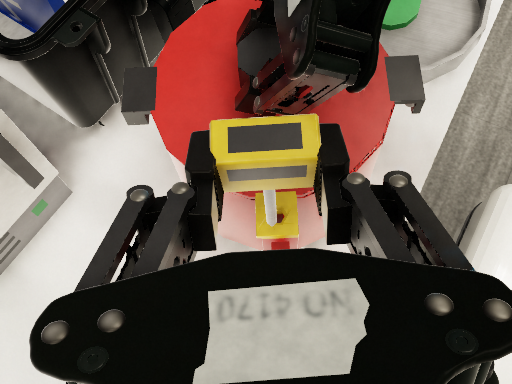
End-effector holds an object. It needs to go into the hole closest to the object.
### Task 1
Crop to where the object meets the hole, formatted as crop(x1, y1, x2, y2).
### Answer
crop(230, 200, 330, 300)
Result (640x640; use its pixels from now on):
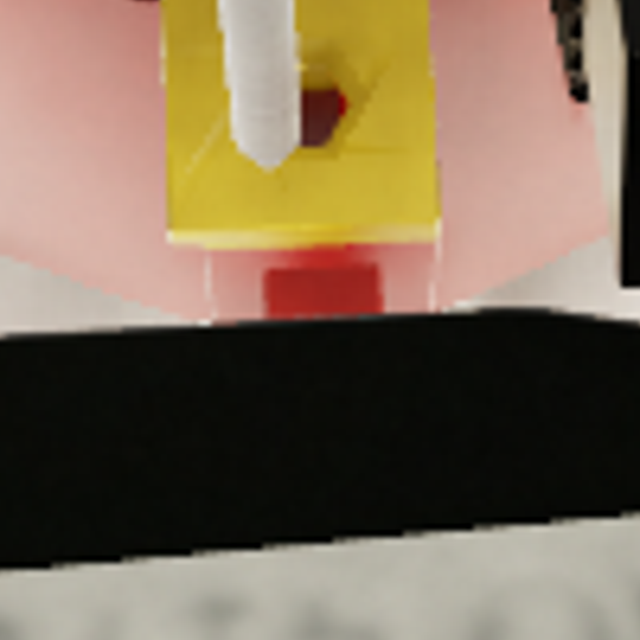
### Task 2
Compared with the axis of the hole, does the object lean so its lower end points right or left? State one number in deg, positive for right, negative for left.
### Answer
0
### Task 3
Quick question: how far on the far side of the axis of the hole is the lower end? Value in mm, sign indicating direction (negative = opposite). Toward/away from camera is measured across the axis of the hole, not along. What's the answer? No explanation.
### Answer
-10
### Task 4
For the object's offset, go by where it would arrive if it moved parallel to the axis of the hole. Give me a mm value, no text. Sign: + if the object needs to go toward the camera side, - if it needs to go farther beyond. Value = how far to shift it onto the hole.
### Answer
-10
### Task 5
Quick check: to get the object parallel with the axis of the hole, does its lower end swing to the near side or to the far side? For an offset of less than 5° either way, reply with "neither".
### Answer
neither
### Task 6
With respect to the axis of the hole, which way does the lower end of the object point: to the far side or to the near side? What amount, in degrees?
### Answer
0°
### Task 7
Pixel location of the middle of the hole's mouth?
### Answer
(298, 98)
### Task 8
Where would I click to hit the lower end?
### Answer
(269, 157)
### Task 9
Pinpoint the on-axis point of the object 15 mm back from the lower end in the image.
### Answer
(262, 73)
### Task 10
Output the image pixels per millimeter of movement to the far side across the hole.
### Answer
14.2
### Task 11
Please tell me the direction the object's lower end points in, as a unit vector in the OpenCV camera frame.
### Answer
[0.05, 0.37, 0.93]
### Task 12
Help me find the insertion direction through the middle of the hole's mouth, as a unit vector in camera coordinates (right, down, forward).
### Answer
[0.05, 0.38, 0.92]
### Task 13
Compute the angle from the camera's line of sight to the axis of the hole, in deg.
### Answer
20
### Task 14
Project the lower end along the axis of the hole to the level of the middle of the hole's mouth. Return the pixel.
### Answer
(274, 240)
